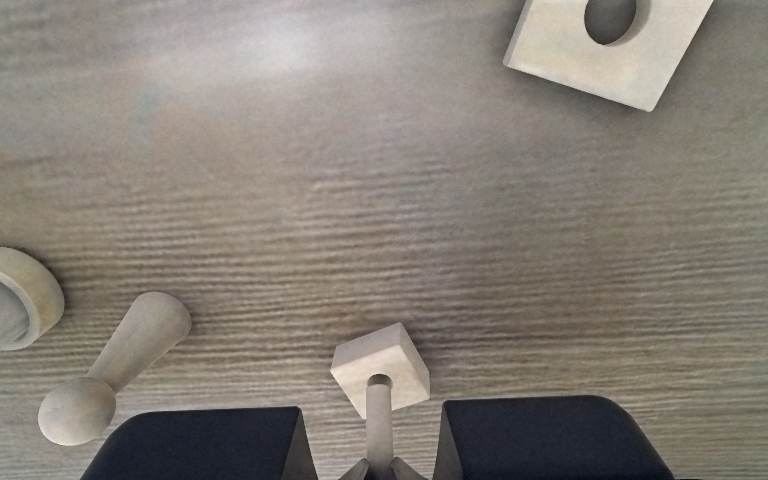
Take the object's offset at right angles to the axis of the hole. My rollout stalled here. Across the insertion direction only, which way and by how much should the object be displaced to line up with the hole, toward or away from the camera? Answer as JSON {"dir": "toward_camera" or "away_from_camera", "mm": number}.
{"dir": "away_from_camera", "mm": 9.3}

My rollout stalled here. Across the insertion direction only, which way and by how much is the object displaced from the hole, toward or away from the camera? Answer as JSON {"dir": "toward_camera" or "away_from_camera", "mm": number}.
{"dir": "toward_camera", "mm": 9.3}

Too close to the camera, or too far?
Too close.

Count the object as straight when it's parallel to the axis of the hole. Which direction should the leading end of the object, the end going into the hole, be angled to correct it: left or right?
right

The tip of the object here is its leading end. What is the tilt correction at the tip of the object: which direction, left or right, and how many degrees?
Right, 7°

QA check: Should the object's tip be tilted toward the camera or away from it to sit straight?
The tip should be tilted 26° away from the camera.

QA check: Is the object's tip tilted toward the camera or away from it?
The tip is tilted 26° toward the camera.

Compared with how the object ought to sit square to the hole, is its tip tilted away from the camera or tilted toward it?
Toward it
